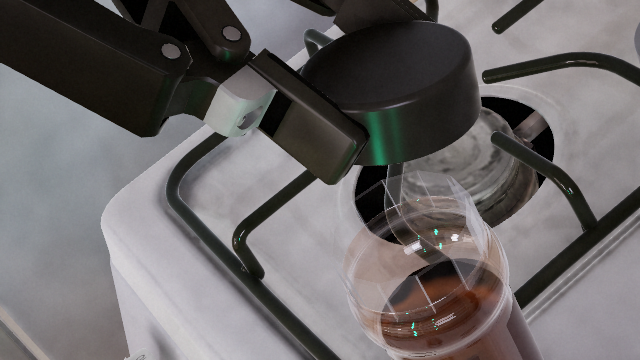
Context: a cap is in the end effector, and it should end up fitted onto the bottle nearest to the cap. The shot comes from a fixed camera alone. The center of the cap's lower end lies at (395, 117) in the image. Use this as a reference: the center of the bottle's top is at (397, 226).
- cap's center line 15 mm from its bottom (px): (385, 72)
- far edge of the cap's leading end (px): (373, 81)
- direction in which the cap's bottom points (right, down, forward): [0.22, 0.81, 0.54]
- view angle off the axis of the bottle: 48 degrees
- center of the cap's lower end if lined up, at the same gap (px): (374, 182)
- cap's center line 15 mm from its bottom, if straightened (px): (376, 78)
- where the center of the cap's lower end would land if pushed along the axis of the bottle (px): (416, 160)

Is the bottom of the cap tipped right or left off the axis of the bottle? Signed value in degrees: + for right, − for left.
-12

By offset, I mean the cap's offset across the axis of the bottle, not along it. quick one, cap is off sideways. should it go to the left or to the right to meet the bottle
to the left

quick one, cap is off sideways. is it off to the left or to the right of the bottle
to the right

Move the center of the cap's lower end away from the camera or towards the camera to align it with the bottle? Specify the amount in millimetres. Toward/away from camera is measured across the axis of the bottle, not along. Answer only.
towards, 22.4 mm

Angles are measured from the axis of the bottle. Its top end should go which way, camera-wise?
Toward the camera.

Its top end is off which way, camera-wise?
Away from the camera.
